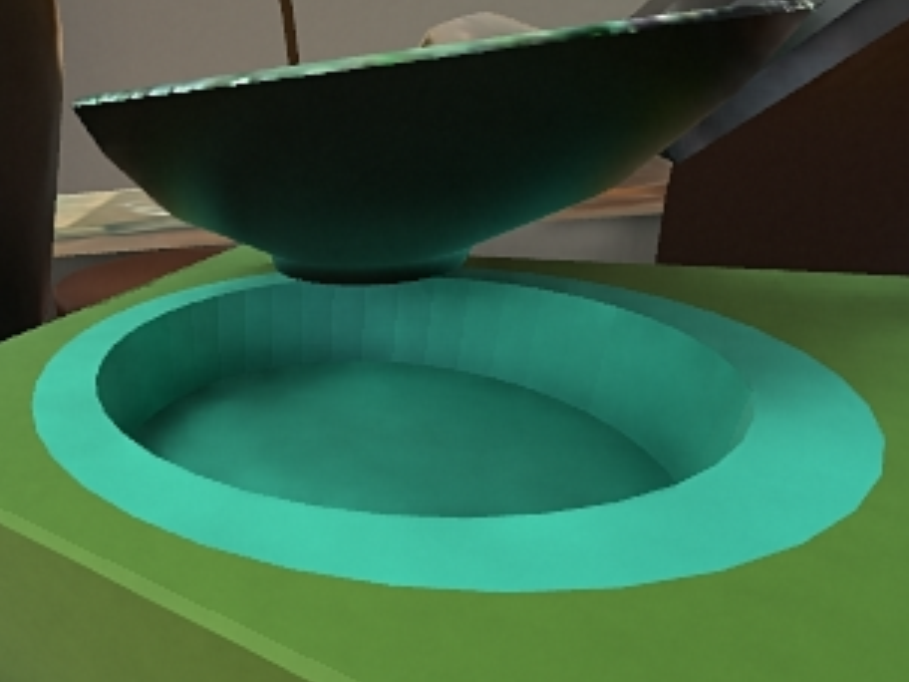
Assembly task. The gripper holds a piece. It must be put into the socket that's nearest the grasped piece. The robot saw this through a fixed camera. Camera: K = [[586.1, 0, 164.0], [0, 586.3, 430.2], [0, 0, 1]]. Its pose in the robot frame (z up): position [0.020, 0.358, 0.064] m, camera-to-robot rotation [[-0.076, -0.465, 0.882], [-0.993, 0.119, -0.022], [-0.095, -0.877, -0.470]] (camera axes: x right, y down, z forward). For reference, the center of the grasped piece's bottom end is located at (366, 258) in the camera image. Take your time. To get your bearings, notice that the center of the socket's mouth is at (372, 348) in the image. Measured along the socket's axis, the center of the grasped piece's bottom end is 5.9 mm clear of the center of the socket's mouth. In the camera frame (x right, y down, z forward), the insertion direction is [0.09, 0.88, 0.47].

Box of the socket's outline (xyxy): [95, 276, 754, 516]
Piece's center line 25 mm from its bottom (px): (375, 77)
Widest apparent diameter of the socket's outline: 660 px
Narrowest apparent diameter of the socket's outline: 239 px
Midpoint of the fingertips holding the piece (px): (635, 104)
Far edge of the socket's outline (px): (376, 276)
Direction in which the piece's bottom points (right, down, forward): [0.12, 0.86, 0.50]
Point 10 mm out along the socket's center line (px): (378, 270)
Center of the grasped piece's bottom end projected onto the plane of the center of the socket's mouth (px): (363, 294)
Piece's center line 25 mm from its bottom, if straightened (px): (377, 77)
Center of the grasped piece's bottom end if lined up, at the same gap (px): (376, 303)
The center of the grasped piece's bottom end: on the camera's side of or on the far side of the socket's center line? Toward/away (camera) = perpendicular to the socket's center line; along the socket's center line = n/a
Far side
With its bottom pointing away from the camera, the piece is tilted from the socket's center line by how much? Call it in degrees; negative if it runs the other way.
2
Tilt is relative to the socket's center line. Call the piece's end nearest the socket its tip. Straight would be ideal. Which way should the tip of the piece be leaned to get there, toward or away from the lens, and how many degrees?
Toward the lens, 2°
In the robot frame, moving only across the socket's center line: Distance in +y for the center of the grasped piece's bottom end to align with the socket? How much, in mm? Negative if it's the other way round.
7.6
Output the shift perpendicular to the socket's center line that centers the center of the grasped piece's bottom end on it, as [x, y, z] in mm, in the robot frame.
[-23.2, 7.6, 0.0]
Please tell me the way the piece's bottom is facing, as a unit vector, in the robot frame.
[0.03, -0.02, -1.00]
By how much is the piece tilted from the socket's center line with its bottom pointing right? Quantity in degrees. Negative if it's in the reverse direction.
1
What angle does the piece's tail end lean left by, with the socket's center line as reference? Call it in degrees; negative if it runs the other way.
1
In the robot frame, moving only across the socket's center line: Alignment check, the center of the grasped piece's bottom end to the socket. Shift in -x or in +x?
-x
